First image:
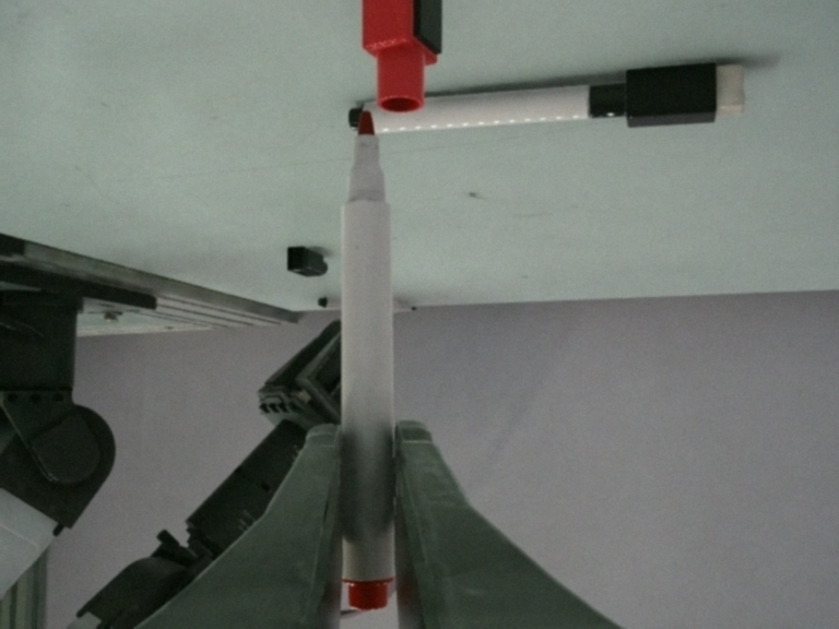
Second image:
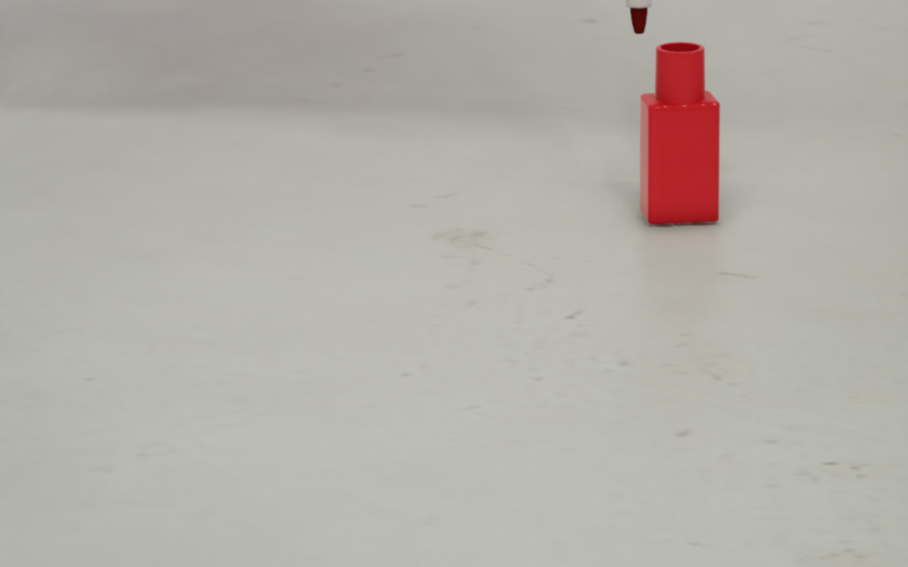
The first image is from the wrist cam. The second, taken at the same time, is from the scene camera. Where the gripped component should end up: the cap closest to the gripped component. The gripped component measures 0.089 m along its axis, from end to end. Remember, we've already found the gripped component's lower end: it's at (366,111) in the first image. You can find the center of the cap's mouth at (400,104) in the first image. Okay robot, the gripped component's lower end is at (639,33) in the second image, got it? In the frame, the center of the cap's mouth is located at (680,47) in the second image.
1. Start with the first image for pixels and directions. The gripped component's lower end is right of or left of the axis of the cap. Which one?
Left
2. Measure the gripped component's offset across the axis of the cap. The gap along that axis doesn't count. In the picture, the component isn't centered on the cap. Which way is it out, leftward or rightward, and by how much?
Leftward, 7 mm
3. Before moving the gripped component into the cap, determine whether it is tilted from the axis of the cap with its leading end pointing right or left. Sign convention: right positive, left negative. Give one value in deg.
-1
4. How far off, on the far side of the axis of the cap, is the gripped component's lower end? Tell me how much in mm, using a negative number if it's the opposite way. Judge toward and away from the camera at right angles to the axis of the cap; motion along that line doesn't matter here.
-6
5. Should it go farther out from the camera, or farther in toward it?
Farther out from the camera, 6 mm.
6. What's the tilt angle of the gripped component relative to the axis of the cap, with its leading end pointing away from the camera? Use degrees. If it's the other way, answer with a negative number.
1
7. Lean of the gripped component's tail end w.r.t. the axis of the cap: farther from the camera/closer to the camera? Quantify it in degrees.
1° closer
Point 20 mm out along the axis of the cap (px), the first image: (400,205)
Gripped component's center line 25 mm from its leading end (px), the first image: (366,242)
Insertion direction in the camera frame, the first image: [0.00, -0.99, 0.12]
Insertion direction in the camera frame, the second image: [0.02, 0.96, 0.29]
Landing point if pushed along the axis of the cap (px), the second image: (639,52)
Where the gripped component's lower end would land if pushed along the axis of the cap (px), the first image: (366,92)
